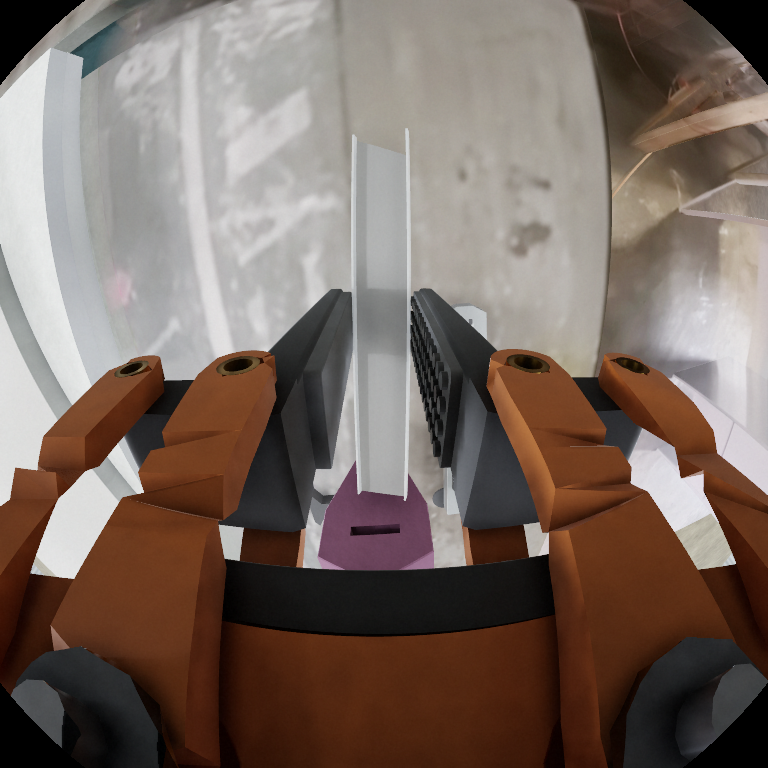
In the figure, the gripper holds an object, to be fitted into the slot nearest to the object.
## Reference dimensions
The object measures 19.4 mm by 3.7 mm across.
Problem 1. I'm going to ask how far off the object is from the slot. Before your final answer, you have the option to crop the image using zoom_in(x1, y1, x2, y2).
zoom_in(240, 300, 550, 610)
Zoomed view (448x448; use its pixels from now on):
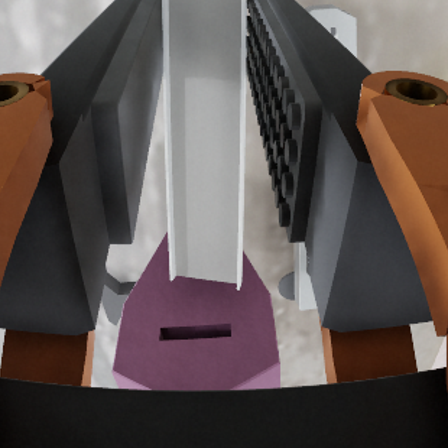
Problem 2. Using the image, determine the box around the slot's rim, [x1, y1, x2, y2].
[159, 323, 231, 340]
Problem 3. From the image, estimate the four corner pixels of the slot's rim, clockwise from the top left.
(160, 327), (230, 323), (231, 336), (159, 340)
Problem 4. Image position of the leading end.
(205, 281)
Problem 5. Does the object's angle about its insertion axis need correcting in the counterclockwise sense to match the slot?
Yes.
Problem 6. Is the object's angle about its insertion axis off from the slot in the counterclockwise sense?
No.
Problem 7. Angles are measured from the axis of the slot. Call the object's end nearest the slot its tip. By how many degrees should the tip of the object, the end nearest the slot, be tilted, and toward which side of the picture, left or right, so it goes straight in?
7° to the right
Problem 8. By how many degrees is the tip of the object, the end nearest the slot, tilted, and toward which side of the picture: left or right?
7° to the left
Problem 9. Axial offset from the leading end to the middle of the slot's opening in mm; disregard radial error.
15.6 mm
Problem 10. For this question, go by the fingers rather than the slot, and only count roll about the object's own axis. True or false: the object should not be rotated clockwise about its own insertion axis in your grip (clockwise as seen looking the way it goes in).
True
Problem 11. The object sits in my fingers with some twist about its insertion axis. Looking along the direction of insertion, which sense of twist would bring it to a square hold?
Counterclockwise
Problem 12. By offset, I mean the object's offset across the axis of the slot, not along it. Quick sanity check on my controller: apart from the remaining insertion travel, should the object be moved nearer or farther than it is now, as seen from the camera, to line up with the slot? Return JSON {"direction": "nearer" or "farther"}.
{"direction": "nearer"}
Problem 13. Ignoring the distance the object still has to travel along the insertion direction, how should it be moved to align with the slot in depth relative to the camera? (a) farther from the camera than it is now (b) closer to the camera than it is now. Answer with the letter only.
b
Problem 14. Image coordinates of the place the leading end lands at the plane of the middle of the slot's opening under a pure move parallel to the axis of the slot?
(211, 317)
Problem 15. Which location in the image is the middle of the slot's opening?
(195, 332)
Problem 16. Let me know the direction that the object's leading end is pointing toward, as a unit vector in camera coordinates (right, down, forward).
[0.00, 0.96, 0.26]
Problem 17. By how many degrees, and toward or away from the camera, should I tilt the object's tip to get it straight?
10 degrees, away from the camera.
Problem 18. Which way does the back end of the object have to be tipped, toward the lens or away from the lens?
Toward the lens
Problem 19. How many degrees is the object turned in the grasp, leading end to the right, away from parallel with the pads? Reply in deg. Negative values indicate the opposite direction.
0
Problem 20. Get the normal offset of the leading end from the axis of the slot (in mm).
7.1 mm
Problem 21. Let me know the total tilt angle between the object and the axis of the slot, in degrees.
12°
